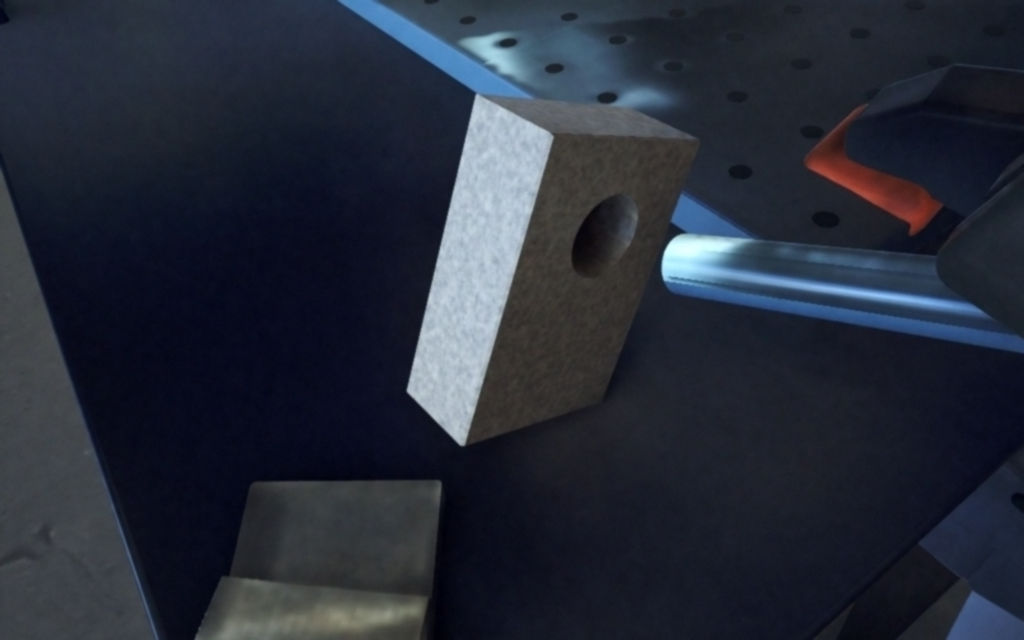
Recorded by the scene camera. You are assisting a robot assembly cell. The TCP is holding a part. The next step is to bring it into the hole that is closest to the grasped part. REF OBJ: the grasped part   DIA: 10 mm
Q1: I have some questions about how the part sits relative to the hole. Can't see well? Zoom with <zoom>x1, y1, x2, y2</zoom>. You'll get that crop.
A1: <zoom>510, 140, 930, 560</zoom>
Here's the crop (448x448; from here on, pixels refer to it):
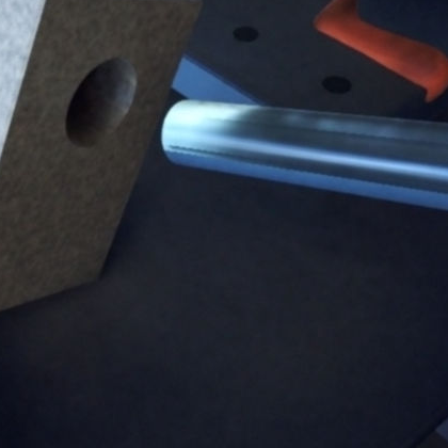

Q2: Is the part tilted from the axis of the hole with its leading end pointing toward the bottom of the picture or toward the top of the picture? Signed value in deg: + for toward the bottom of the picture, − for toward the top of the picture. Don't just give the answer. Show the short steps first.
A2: Leading end at (181, 132)
30 mm back along its center line: (372, 156)
If it were straight, that would be at (356, 235)
The difference has a component of 74.0 px toward the top of the picture
At about 7.98 px/mm, that's 74.0 / 7.98 = 9.3 mm
Its back end leans asin(9.3 / 30) = 18° that way, so its leading end points toward the bottom of the picture
Answer: +18

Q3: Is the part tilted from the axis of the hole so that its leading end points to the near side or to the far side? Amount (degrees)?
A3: 13 degrees to the far side

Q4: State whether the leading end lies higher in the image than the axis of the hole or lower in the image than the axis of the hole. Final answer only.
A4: higher

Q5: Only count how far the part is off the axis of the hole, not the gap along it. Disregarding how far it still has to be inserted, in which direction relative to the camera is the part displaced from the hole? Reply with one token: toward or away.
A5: away

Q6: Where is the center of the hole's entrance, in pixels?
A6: (101, 103)

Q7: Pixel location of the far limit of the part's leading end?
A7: (199, 140)

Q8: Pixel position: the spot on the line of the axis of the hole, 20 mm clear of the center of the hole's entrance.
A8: (200, 163)

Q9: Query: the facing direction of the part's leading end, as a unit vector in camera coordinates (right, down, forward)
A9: [-0.62, -0.16, 0.77]

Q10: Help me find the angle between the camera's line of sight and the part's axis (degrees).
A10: 52

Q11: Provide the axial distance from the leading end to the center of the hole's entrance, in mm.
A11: 12.0

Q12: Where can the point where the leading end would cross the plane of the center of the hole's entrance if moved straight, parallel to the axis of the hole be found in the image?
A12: (125, 98)
